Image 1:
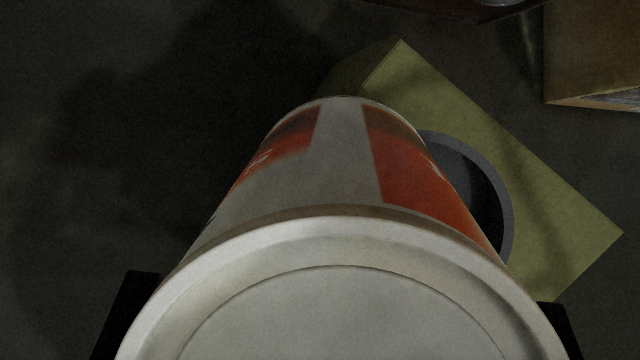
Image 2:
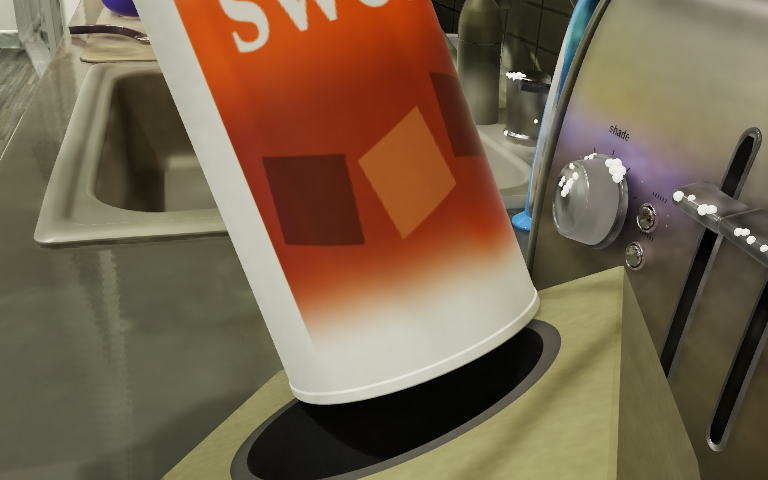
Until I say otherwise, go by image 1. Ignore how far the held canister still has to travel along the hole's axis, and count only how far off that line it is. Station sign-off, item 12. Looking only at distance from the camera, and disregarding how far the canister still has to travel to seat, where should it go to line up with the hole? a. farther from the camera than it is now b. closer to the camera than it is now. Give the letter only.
a
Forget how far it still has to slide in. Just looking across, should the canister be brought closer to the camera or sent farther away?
farther away
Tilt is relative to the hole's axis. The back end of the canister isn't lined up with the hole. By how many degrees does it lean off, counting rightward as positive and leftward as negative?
+1.8°
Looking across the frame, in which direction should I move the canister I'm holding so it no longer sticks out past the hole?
To the right.
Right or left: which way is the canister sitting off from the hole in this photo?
left
